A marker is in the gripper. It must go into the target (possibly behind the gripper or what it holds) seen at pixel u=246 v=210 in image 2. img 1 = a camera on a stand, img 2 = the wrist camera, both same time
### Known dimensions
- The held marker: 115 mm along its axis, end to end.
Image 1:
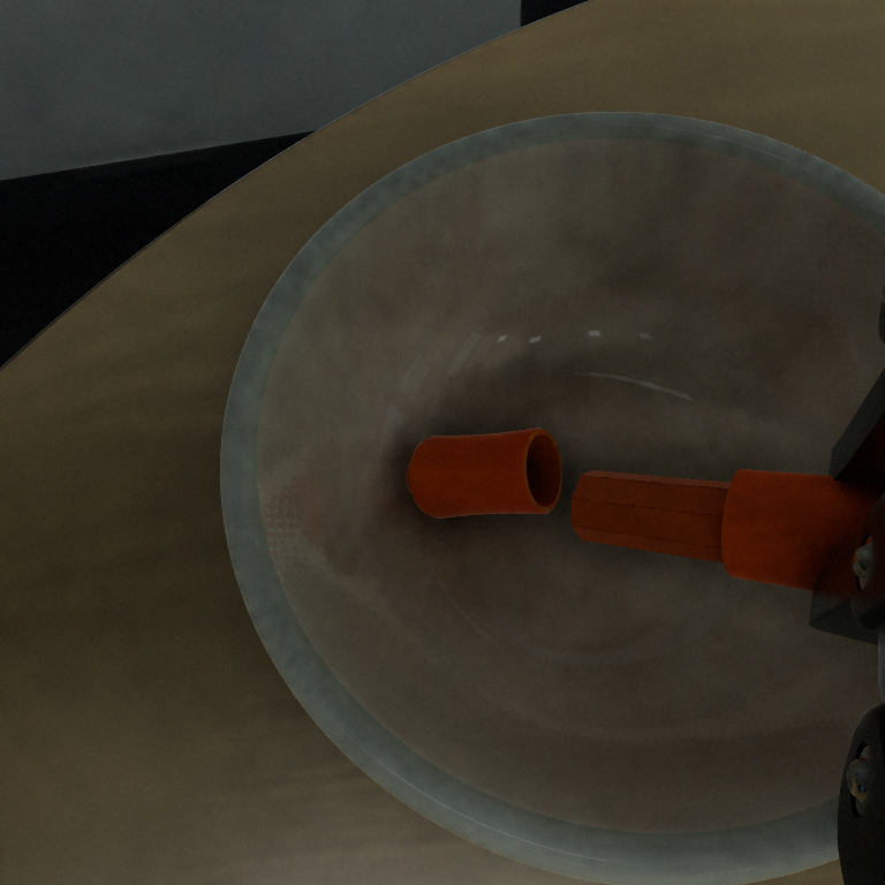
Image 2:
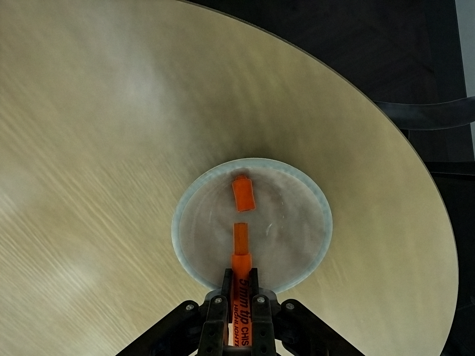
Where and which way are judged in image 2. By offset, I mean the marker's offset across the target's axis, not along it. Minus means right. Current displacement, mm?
7.9 mm
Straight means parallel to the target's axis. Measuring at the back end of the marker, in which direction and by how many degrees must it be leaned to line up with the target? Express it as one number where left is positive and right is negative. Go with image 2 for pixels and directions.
-8°
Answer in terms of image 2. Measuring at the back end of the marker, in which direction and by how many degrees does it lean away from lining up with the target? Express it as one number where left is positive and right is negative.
+8°
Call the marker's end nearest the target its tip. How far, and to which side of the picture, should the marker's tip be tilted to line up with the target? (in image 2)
8° to the left
